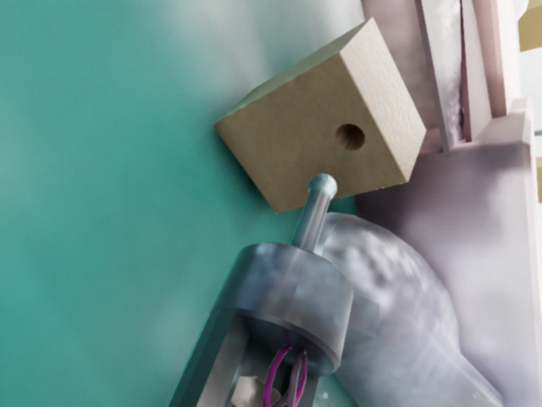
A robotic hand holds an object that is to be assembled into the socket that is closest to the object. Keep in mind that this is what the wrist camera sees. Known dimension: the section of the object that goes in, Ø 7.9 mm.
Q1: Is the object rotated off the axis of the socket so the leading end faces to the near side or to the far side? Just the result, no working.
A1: near side
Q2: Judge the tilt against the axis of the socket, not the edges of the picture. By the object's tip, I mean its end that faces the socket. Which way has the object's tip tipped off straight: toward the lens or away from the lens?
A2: Toward the lens, by 1.7°.
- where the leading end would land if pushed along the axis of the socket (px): (349, 139)
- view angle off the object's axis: 44.8°
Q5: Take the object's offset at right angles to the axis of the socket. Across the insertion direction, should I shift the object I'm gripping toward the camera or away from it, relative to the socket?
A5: I should shift it toward the camera.
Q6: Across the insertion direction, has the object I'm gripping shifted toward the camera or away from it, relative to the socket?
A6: It has shifted away from the camera.
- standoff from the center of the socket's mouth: 0.0209 m
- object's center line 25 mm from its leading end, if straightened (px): (286, 241)
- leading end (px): (325, 178)
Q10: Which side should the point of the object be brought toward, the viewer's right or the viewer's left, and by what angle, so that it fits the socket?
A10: The viewer's right, 9.3°
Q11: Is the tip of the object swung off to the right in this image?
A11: No.
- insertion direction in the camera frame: [0.45, -0.62, 0.64]
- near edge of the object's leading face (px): (329, 171)
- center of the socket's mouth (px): (350, 137)
